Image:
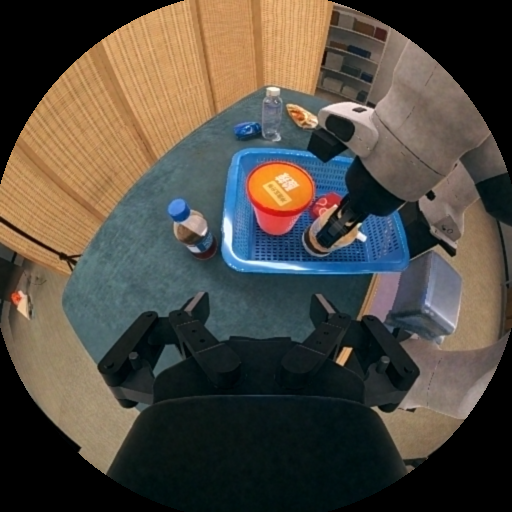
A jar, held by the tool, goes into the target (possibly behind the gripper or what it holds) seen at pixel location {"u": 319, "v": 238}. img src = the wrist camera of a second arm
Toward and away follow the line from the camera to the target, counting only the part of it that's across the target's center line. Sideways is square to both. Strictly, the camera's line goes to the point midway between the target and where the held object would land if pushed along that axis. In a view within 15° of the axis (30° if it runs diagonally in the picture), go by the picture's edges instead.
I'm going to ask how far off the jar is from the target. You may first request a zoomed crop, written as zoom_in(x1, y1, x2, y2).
zoom_in(270, 190, 370, 290)
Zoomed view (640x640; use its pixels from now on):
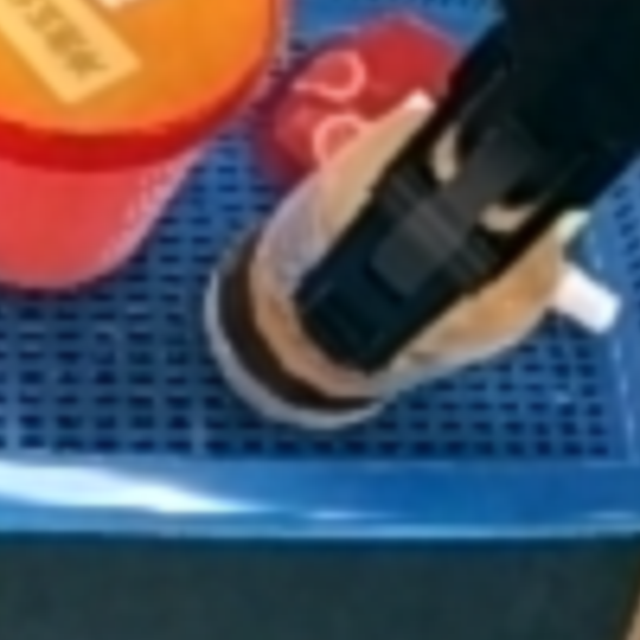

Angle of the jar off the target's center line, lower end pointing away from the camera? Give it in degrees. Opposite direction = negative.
2

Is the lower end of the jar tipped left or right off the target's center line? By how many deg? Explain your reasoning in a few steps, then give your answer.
Lower end at (343,296)
10 mm back along its center line: (358,286)
If it were straight, that would be at (353,281)
The difference has a component of 6.5 px right
At about 3.36 px/mm, that's 6.5 / 3.36 = 1.9 mm
Its back end leans asin(1.9 / 10) = 11° that way, so its lower end points left
Answer: 11° left

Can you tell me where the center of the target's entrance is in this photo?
(319,310)

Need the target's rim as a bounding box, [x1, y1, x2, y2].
[221, 220, 414, 406]

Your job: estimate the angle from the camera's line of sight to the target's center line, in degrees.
31

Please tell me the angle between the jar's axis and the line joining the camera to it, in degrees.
32

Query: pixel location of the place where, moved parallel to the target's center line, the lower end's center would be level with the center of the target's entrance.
(329,315)
